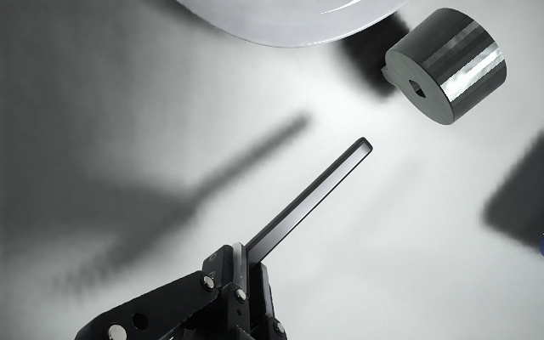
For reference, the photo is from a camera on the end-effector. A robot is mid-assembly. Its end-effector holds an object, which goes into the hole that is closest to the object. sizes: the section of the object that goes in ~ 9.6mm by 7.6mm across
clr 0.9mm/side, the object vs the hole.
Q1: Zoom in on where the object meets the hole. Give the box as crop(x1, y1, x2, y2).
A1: crop(290, 30, 480, 220)
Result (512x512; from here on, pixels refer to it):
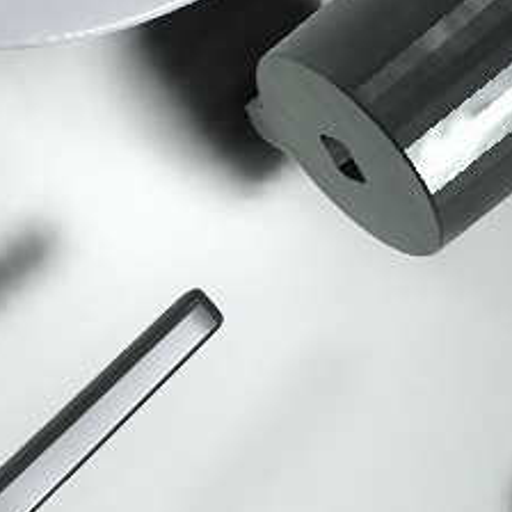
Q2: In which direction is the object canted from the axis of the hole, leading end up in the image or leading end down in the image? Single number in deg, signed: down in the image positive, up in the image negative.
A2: -5
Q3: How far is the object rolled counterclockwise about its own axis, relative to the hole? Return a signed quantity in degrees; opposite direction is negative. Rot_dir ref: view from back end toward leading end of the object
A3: 14
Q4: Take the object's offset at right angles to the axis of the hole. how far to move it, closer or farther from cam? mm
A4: farther, 3 mm
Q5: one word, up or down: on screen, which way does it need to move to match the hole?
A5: up
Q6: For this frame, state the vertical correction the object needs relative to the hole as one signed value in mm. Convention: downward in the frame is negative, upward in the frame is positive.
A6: +5 mm
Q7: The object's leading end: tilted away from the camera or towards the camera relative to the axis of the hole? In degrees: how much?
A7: 9 degrees away
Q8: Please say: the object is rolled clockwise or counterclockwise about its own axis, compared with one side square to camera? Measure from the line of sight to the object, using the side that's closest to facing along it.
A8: clockwise
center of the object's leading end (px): (210, 301)
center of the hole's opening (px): (342, 159)
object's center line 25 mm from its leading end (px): (120, 388)
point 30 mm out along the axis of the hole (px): (221, 258)
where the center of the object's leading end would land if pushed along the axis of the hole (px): (364, 176)
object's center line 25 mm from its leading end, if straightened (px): (112, 381)
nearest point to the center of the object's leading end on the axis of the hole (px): (192, 282)
